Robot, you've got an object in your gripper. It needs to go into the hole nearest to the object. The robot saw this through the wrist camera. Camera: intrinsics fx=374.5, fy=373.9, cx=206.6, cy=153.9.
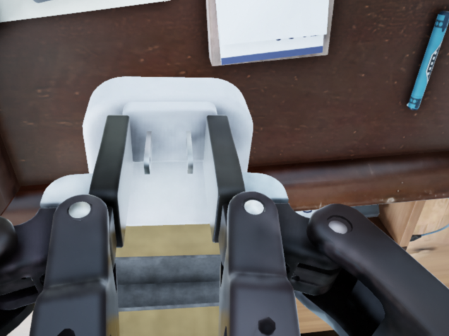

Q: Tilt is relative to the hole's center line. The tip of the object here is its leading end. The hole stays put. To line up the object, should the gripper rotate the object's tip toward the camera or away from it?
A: Rotate the tip 6° toward the camera.
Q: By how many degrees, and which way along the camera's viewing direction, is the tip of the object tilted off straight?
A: 6° away from the camera
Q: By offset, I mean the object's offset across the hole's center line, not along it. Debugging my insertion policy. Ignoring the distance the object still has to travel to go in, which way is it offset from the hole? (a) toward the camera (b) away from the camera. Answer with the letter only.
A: b
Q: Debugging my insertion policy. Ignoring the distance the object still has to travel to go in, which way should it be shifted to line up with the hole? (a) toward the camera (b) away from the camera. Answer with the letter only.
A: a
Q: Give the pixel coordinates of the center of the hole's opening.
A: [173, 280]
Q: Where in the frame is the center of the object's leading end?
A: [169, 209]
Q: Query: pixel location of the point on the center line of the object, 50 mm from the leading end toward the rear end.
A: [169, 112]
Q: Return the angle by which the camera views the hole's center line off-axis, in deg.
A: 39 degrees
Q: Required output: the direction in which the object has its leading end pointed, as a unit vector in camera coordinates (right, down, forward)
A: [-0.06, 0.78, 0.62]
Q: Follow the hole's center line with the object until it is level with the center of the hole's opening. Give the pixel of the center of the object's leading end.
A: [168, 260]
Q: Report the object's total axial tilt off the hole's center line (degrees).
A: 6 degrees
